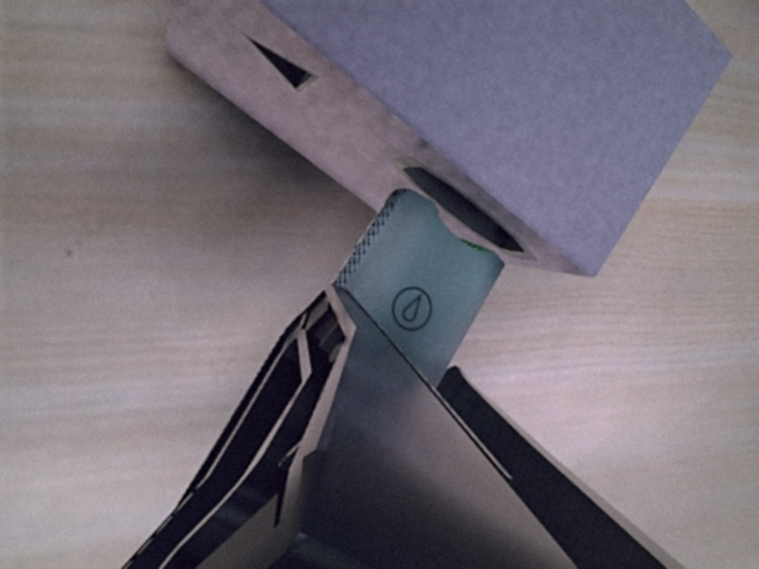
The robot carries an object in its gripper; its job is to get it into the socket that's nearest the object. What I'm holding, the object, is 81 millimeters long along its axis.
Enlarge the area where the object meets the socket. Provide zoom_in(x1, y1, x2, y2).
zoom_in(360, 160, 600, 400)
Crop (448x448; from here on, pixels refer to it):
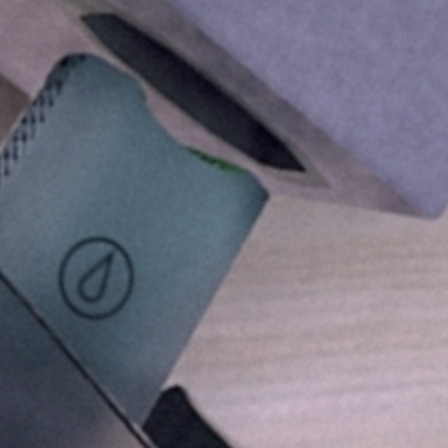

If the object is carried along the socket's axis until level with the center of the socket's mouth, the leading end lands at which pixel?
(185, 95)

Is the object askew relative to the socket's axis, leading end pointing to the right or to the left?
left

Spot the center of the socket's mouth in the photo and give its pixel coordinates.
(193, 95)

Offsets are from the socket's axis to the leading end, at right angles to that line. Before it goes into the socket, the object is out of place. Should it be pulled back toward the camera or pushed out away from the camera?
Pulled back

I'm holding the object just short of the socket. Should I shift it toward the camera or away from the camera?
I should shift it toward the camera.

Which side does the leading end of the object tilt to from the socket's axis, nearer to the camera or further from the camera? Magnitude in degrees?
further, 5°

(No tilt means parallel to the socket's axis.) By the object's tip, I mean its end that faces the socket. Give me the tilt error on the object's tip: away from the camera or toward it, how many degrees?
Away from the camera, 5°

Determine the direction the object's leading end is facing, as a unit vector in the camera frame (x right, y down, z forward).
[0.52, -0.84, 0.18]

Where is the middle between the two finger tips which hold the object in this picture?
(30, 367)

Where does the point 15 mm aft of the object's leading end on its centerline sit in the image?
(84, 260)

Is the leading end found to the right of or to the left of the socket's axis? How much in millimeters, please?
left, 0.6 mm
